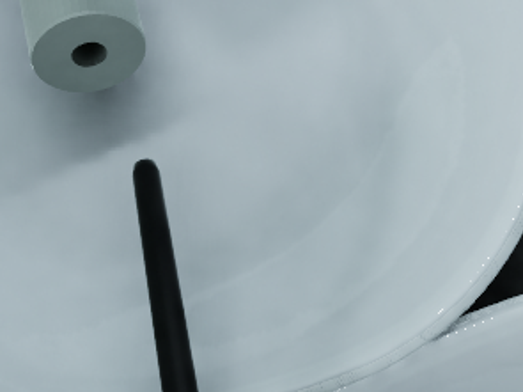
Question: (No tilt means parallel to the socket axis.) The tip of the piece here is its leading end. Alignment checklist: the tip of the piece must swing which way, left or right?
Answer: left
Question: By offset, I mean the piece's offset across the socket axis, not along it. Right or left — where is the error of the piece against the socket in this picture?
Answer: Right
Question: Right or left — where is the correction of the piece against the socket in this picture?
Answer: Left
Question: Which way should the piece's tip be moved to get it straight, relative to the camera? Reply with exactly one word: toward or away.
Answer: away
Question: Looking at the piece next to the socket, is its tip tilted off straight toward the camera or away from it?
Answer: Its tip is tilted off toward the camera.
